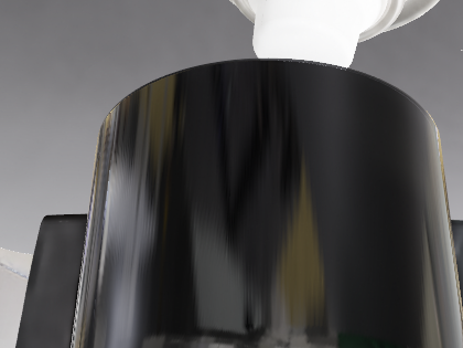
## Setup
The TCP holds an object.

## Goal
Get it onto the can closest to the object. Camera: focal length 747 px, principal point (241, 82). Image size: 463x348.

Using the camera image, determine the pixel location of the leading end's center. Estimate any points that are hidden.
(267, 159)
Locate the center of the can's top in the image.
(301, 54)
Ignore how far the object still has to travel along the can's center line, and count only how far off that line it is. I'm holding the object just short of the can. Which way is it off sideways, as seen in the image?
Left.
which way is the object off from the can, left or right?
left
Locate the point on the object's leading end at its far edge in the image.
(255, 229)
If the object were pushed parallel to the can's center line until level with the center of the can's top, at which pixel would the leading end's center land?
(288, 54)
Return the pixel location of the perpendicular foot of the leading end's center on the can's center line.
(281, 160)
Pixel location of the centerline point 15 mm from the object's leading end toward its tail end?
(267, 249)
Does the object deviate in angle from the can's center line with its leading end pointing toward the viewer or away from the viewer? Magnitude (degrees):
away, 3°
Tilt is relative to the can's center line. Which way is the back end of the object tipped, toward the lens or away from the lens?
Toward the lens
